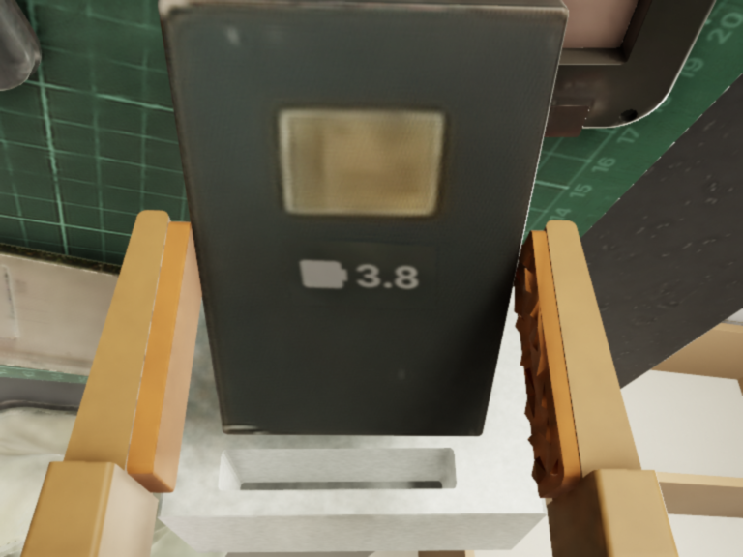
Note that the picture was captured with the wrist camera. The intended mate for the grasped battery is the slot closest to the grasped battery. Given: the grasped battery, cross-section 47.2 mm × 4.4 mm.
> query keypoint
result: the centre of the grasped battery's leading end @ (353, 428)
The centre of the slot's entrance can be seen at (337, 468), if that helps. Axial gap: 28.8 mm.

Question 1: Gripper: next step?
Swing the grasped battery's back end 3° left and 20° to the near side, pivoting on its leading end. Shift the grasped battery 3.7 mm left. Then guide it straight in.

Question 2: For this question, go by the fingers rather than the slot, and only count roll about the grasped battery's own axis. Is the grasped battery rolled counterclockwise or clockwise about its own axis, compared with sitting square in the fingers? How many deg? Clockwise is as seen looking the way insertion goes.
0°

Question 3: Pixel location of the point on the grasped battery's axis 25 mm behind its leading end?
(355, 327)

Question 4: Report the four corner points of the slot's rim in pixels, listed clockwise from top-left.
(221, 449), (454, 447), (457, 488), (217, 490)

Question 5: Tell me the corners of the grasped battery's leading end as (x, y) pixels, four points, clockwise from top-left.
(226, 417), (478, 420), (482, 439), (222, 436)

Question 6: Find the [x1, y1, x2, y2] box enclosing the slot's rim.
[217, 447, 457, 490]

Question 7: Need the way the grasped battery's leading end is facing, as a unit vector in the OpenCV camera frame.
[-0.03, 0.78, 0.62]

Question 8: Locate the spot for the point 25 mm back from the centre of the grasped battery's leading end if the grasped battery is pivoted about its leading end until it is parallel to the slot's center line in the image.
(351, 373)

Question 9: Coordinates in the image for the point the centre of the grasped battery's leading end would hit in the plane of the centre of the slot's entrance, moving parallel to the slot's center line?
(354, 472)

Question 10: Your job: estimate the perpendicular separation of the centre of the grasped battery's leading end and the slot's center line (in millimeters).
3.8 mm
